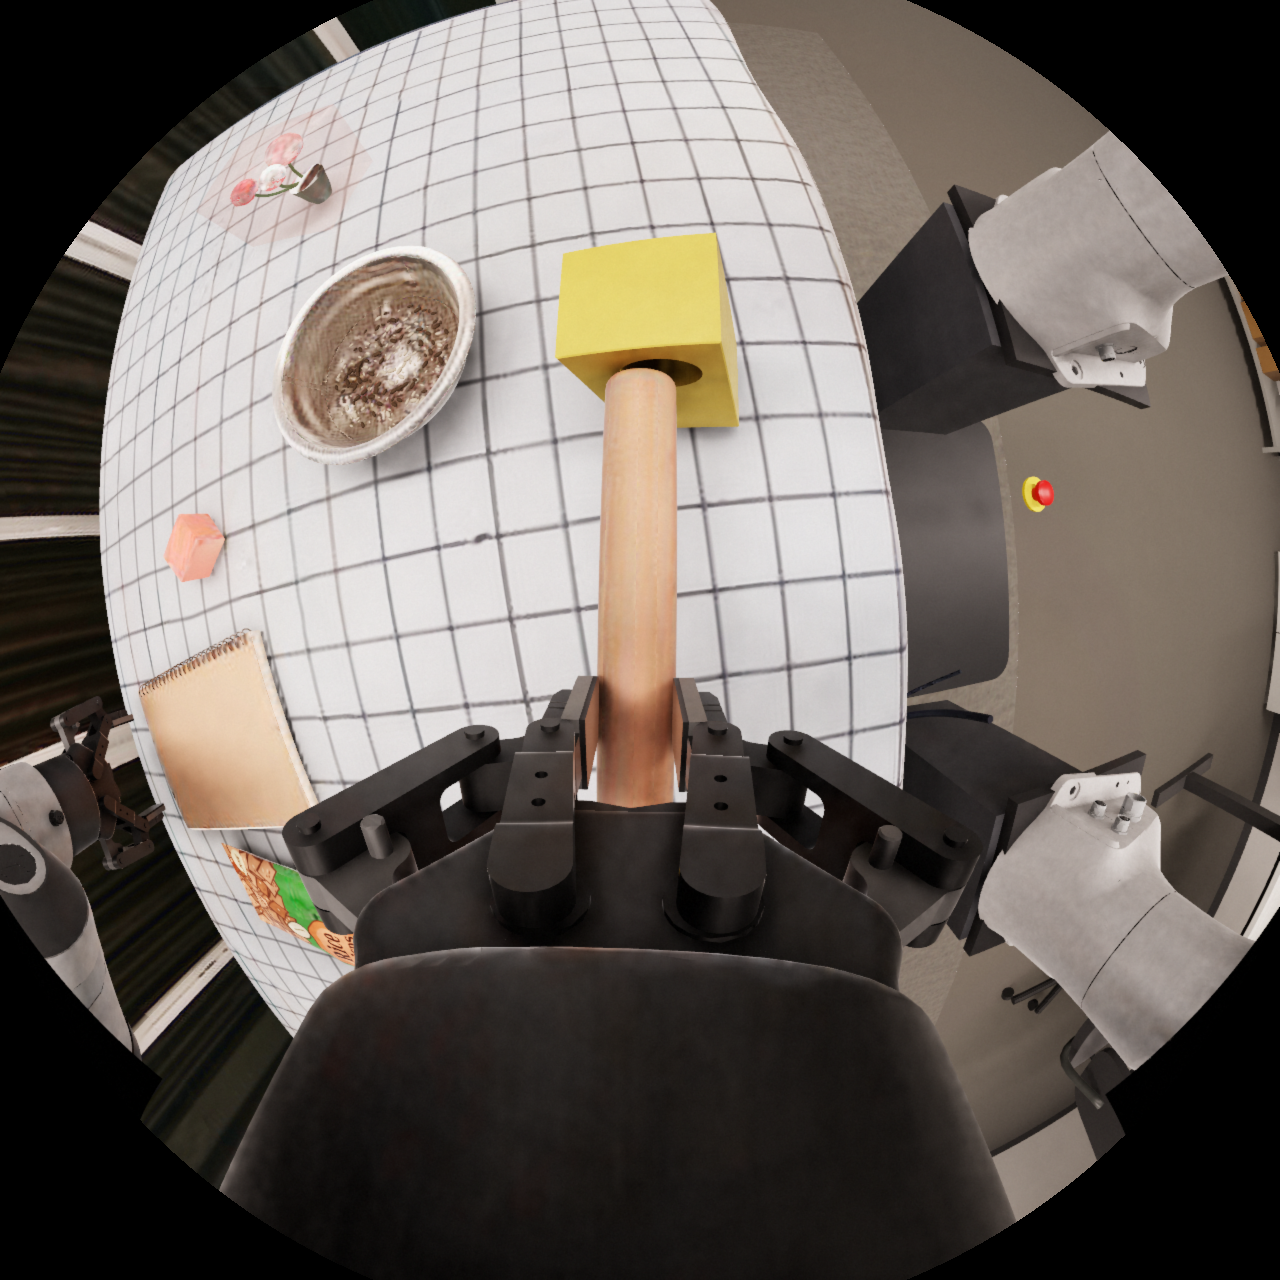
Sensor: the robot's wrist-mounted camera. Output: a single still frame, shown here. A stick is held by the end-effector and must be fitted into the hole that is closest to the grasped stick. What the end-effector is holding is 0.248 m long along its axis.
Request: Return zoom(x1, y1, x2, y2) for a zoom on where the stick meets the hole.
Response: zoom(370, 290, 710, 630)
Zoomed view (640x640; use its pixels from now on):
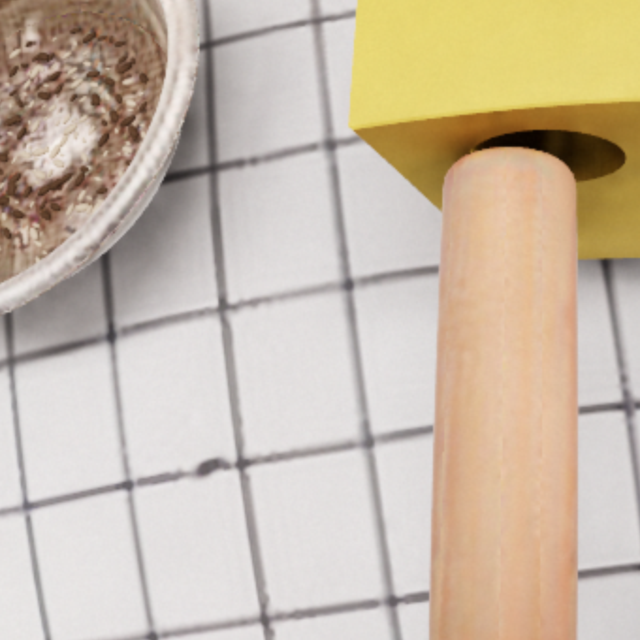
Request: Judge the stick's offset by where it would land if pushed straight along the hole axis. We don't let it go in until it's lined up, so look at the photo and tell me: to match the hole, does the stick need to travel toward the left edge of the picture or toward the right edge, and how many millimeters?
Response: Toward the right edge, 7.8 mm
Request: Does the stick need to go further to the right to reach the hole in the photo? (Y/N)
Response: Y
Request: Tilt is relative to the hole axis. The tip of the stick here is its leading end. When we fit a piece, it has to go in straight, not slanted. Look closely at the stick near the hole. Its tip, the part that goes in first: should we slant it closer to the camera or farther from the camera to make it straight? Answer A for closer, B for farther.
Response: A
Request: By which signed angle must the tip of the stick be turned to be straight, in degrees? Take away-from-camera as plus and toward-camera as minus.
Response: -11°
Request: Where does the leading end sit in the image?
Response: (509, 172)
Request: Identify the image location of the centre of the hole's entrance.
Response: (547, 158)
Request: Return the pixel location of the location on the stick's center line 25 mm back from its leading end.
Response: (507, 276)
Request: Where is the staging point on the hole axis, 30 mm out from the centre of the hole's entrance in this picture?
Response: (546, 292)
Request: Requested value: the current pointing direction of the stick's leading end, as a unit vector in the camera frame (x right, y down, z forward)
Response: [0.01, -1.00, 0.03]
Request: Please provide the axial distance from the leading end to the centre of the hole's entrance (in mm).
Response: 3.7
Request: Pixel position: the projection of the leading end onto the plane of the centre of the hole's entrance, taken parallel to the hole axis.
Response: (509, 157)
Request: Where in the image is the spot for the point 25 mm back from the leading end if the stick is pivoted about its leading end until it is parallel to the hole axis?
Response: (507, 284)
